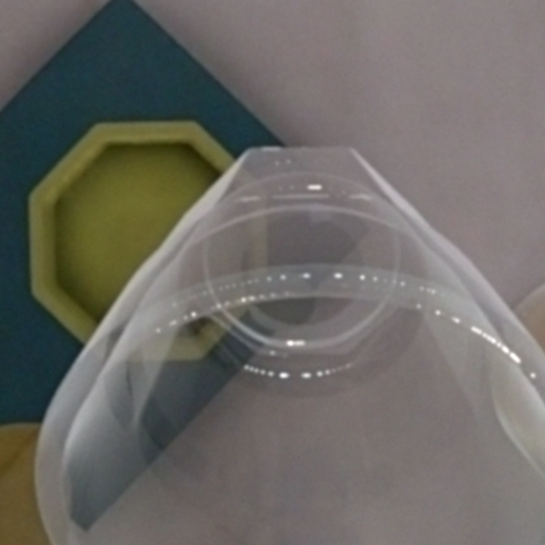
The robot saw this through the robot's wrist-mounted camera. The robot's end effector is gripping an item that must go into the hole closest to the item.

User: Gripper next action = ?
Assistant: Tilt the item's tail end 6.7 degrees to the right and 23.2 degrees toward the top of the picture, pivoting on its leading end. Shift the item 31.0 mm to the left and 2.5 mm toward the top of the picture. Then guide it straight in.
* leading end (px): (301, 256)
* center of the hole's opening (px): (147, 241)
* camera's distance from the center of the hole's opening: 17.6 cm
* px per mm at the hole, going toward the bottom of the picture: 4.4
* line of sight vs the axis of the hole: 3.0 degrees
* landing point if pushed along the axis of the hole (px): (283, 252)
